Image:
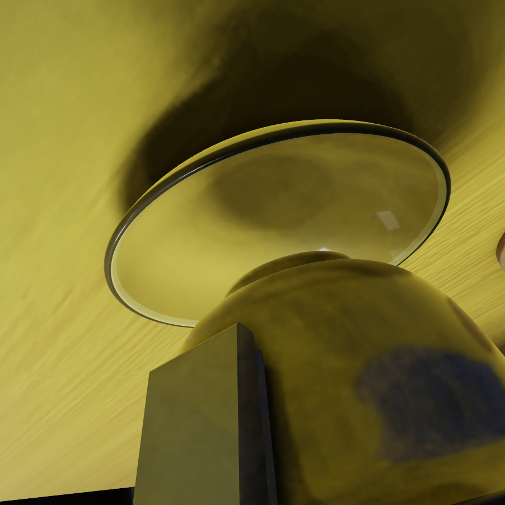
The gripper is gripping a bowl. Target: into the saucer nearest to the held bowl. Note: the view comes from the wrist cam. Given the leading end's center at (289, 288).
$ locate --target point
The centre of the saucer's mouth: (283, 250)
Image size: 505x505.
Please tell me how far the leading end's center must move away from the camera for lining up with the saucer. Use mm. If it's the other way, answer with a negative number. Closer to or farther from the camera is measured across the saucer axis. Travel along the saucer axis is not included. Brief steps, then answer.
Leading end at (289, 288), saucer at (283, 250)
Gap along the axis ≈ 16.8 mm
Pushed straight in, it lands at (271, 230)
Its miss has a component of 22.8 px nearer to the camera
Scale that way ≈ 1.87 px/mm
Offset = 22.8 / 1.87 = 12.2 mm
Answer: +12.2
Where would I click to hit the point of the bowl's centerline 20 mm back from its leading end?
(315, 367)
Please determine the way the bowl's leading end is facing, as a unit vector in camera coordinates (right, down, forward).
[-0.24, -0.81, 0.53]
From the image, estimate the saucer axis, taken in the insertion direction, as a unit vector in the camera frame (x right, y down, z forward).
[-0.23, -0.81, 0.54]
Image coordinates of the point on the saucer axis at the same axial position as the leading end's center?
(300, 305)
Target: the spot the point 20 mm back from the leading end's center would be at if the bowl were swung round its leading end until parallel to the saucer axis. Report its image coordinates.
(314, 367)
